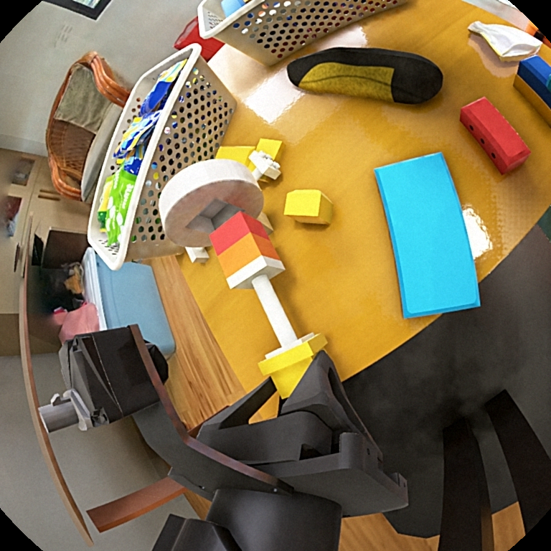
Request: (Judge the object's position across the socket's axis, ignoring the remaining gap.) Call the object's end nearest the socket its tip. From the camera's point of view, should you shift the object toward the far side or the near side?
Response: The near side
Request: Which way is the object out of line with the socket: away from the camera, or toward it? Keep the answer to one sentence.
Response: It is out of line away from the camera.
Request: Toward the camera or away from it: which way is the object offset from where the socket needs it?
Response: Away
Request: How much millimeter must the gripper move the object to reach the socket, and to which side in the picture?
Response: 12 mm to the left
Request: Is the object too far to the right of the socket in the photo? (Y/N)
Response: Y
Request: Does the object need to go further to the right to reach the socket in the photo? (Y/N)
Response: N
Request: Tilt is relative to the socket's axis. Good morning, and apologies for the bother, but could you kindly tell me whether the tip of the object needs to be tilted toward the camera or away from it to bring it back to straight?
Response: Away
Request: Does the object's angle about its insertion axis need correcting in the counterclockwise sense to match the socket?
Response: Yes.
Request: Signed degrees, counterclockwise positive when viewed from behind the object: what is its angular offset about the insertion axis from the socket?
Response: -5
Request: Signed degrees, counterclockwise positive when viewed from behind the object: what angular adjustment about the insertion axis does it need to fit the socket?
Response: +5
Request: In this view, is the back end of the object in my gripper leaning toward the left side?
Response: No
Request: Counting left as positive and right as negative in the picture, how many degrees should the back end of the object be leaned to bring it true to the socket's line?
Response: 2°
